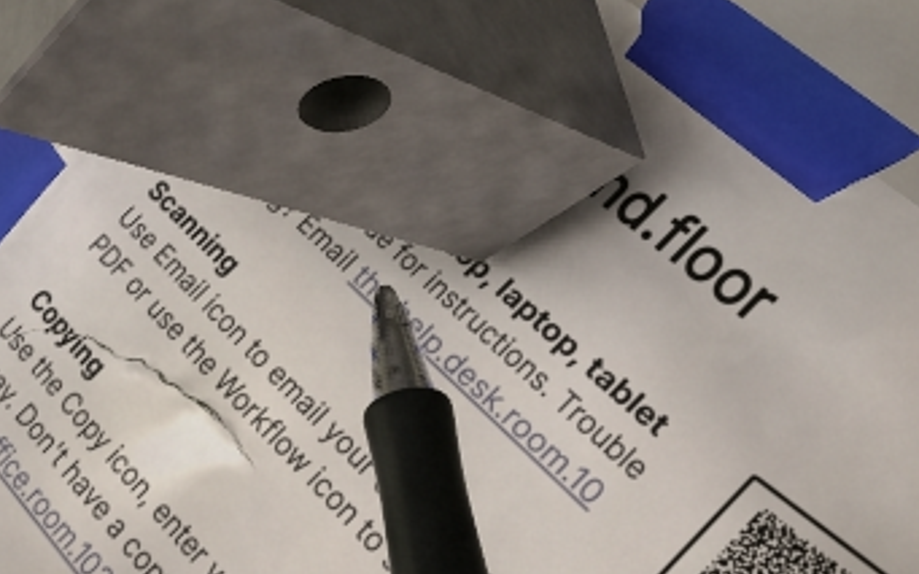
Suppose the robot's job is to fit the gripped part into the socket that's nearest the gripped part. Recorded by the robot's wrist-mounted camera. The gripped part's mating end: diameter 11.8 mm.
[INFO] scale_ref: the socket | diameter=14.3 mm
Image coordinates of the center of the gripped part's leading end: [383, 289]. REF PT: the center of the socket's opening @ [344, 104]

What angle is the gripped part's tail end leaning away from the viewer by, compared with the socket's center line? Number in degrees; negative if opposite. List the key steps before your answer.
Leading end at [383, 289]
30 mm back along its center line: [423, 491]
If it were straight, that would be at [427, 498]
The difference has a component of 6.8 px toward the viewer
At about 2.09 px/mm, that's 6.8 / 2.09 = 3.3 mm
Its tail end leans asin(3.3 / 30) = 6° that way, so its leading end points away from the viewer
Answer: -6

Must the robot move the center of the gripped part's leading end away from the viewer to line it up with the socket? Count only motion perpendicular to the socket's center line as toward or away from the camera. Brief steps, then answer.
Leading end at [383, 289], socket at [344, 104]
Gap along the axis ≈ 33.2 mm
Pushed straight in, it lands at [342, 89]
Its miss has a component of 15.4 px toward the viewer
Scale that way ≈ 3.96 px/mm
Offset = 15.4 / 3.96 = 3.9 mm
Answer: Yes

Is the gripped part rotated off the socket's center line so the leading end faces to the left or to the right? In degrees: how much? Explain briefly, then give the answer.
Leading end at [383, 289]
30 mm back along its center line: [423, 491]
If it were straight, that would be at [427, 498]
The difference has a component of 3.0 px to the left
At about 7.97 px/mm, that's 3.0 / 7.97 = 0.4 mm
Its tail end leans asin(0.4 / 30) = 1° that way, so its leading end points to the right
Answer: Right, 1°

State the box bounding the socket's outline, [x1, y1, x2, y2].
[297, 75, 391, 132]

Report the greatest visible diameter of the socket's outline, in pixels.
95 px

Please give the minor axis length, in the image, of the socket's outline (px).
55 px

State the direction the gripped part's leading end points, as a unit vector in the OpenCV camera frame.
[-0.19, -0.86, 0.47]

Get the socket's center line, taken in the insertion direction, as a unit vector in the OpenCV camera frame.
[-0.20, -0.91, 0.37]
